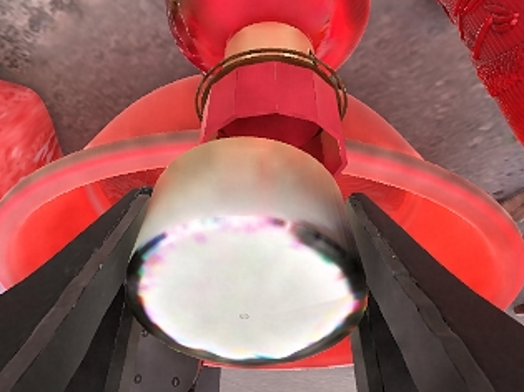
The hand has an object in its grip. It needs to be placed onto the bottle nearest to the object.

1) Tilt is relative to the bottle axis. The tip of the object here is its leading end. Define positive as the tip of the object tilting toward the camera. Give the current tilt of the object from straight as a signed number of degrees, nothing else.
-13
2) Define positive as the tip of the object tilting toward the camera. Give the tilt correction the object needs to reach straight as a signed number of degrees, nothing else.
13
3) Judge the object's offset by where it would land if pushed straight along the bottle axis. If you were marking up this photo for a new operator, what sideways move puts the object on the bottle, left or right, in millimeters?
Right, 6 mm
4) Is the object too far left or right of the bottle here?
left
